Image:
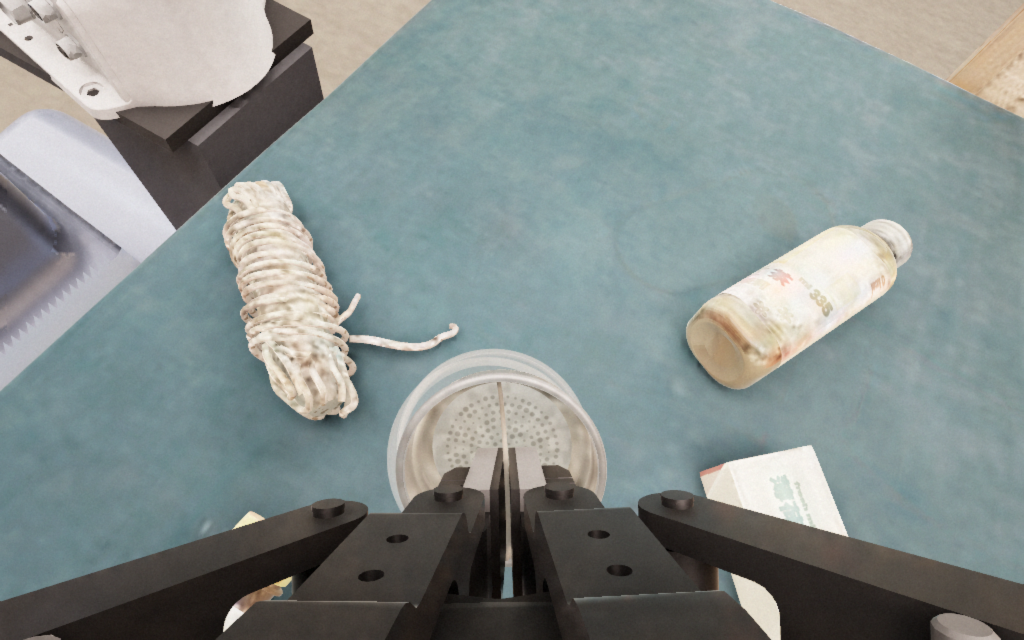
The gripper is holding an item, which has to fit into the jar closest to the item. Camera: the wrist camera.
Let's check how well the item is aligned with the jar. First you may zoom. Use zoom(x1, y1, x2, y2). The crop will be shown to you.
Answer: zoom(260, 230, 670, 640)
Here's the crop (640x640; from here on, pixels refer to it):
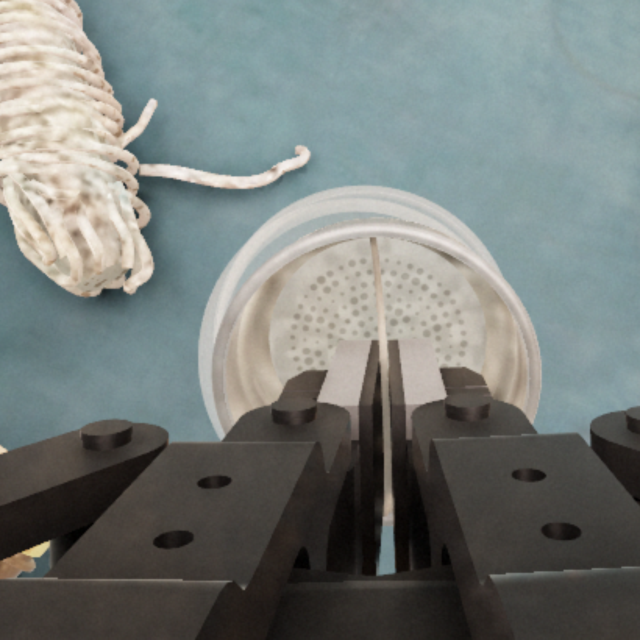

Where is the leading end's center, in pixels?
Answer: [378, 339]

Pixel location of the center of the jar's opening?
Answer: [369, 323]

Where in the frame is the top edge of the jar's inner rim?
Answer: [371, 194]

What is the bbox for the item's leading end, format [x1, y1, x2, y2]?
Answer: [254, 221, 501, 450]

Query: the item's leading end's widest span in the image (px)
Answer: 248 px

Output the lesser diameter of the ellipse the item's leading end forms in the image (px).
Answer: 228 px

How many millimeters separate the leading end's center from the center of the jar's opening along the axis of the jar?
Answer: Hard to tell when looking along the axis: probably 7 to 25 mm. A look from the side would settle it.

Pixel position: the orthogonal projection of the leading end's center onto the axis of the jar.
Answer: [378, 303]

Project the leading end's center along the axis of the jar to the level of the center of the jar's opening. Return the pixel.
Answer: [369, 357]

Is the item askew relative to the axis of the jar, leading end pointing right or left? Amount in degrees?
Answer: Right, 6 degrees

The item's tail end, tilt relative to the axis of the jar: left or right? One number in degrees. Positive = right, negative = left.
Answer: -6

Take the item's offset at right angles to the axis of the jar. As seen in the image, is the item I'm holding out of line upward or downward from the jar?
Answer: downward

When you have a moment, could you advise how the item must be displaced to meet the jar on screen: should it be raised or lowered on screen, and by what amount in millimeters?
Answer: Raised, 6.4 mm

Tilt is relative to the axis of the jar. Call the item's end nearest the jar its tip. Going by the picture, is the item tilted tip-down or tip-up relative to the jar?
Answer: tip-up
